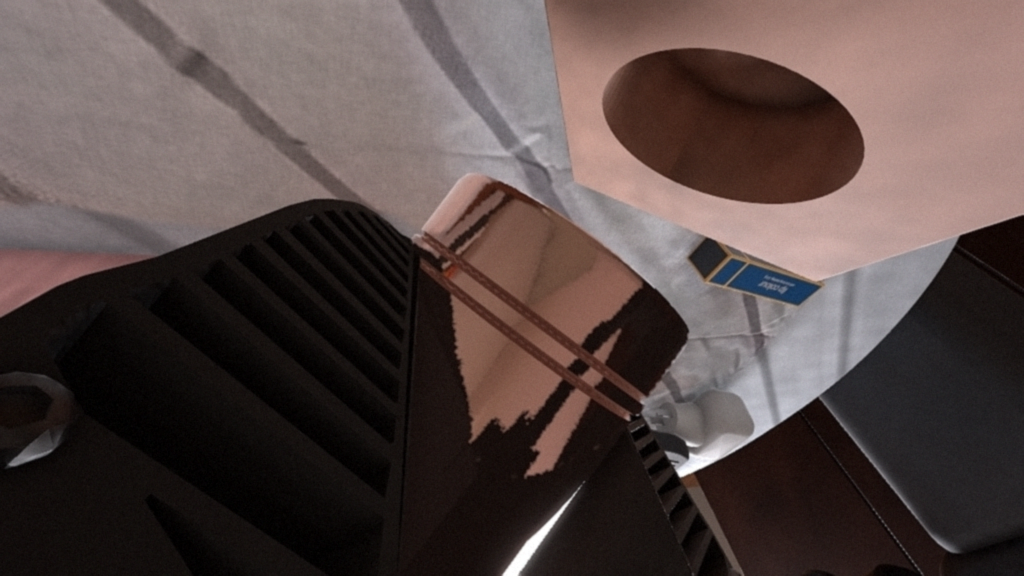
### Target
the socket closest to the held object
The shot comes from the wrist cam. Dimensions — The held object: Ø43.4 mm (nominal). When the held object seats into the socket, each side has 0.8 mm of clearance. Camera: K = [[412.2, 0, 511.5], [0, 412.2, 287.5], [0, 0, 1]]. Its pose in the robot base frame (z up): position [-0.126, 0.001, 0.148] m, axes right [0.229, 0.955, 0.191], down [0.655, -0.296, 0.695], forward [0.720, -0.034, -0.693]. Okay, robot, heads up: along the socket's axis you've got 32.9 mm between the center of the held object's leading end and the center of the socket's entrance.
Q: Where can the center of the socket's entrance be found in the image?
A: (713, 141)

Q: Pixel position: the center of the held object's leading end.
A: (571, 257)

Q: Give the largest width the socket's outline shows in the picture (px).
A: 268 px

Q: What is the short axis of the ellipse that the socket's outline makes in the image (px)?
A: 145 px

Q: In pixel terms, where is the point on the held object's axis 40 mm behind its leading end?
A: (422, 459)

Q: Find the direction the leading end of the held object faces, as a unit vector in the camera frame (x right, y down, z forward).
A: [0.60, -0.80, 0.03]

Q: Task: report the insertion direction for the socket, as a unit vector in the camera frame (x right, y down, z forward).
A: [0.46, -0.89, 0.04]

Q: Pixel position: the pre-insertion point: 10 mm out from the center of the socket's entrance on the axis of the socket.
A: (689, 188)

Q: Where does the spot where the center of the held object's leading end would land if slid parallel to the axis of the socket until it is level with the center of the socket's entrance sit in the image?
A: (663, 80)

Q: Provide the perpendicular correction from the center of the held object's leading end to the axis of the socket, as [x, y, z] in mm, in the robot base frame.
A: [13.7, 9.6, 1.1]

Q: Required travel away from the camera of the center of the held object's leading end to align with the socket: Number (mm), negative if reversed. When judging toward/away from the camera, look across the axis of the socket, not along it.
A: +11.3

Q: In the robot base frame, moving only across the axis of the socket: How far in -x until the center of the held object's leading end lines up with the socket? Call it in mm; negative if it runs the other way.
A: -13.7

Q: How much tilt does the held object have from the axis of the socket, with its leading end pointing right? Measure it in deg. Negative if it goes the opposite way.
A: +9

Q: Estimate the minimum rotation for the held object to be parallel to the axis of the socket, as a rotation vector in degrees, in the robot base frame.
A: [-7, 0, 6]
